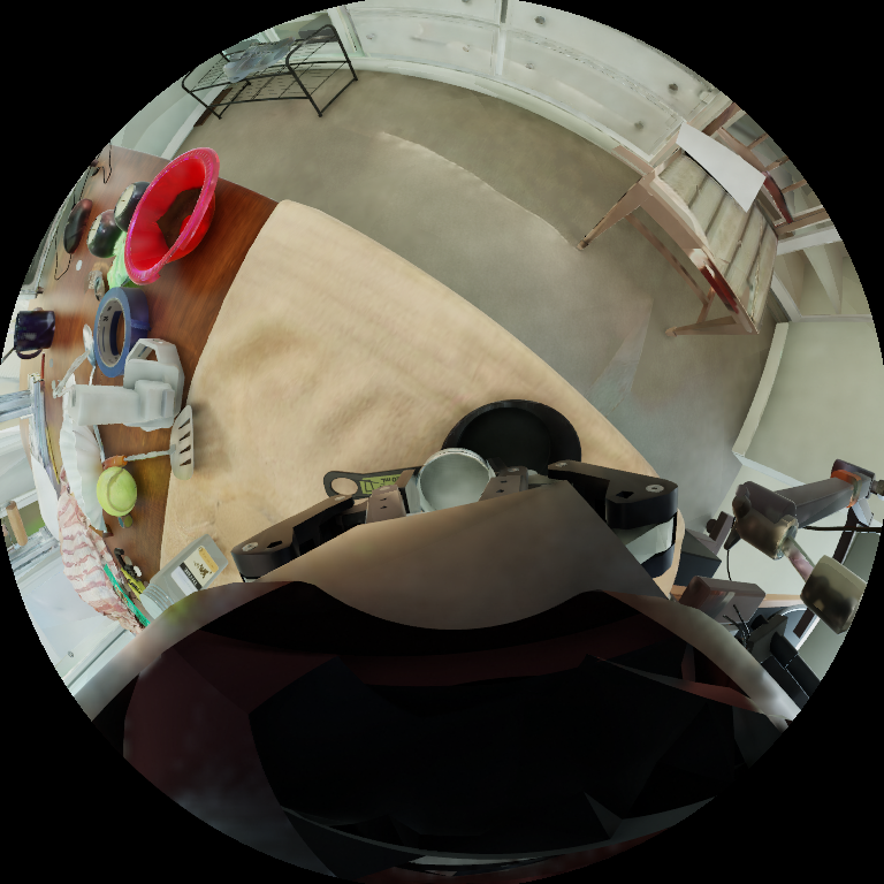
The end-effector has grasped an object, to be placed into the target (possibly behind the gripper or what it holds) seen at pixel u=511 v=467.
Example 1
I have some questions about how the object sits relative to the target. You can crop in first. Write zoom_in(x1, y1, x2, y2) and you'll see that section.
zoom_in(310, 310, 700, 700)
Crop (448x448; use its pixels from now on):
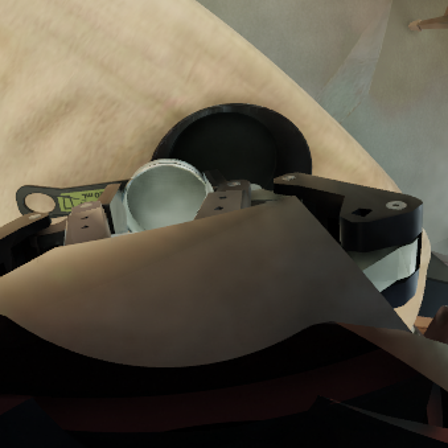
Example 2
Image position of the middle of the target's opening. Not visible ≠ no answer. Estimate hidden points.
(231, 180)
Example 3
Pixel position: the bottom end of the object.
(168, 198)
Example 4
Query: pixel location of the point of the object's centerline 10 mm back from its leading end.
(167, 206)
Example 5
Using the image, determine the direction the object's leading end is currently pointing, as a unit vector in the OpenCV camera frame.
[0.06, -0.25, 0.97]
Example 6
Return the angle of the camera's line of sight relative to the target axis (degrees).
20
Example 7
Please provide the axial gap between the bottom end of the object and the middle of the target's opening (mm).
14.6
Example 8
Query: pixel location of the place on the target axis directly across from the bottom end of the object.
(236, 189)
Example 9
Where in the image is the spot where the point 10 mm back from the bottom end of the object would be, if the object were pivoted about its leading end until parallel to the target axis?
(167, 206)
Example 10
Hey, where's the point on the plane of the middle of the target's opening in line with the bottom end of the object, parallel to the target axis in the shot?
(168, 189)
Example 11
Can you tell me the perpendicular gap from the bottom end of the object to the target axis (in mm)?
34.0
